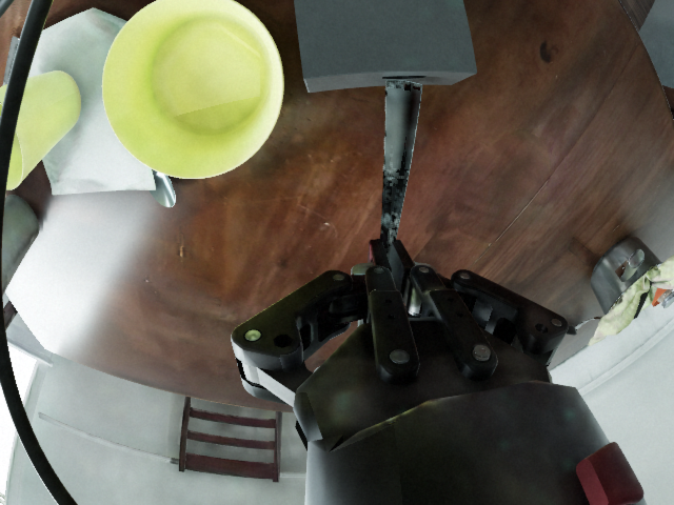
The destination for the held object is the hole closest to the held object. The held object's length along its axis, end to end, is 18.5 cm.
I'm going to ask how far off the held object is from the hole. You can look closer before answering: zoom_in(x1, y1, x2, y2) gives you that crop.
zoom_in(320, 50, 490, 220)
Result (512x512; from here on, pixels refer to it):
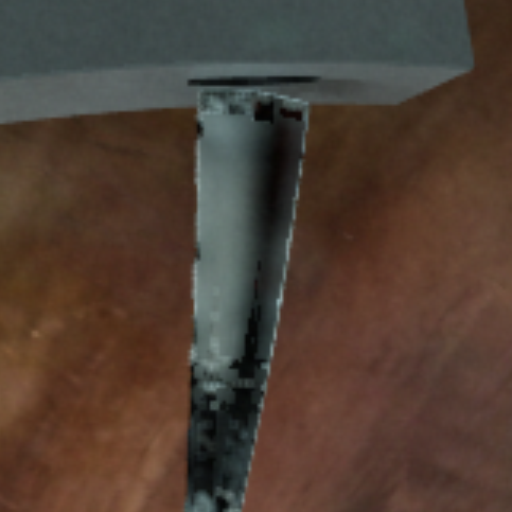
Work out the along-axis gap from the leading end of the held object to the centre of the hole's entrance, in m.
0.0018 m
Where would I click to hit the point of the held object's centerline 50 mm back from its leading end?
[228, 383]
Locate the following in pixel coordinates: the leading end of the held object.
[253, 90]
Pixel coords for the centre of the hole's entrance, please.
[252, 81]
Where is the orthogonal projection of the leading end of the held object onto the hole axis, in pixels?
[253, 92]
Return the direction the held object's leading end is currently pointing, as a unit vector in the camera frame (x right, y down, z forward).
[0.03, -0.86, -0.50]
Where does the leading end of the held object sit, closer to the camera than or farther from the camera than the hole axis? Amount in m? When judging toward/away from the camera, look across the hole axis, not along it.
Can't tell exactly from this view: probably between 0.0090 m closer and 0.0010 m farther. A closer look or another angle would help.
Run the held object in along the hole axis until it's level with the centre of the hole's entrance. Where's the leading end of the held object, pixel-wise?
[252, 79]
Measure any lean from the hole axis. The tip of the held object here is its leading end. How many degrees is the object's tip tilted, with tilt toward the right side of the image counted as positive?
11°
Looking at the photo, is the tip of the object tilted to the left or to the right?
To the right.
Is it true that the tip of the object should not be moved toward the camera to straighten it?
Yes
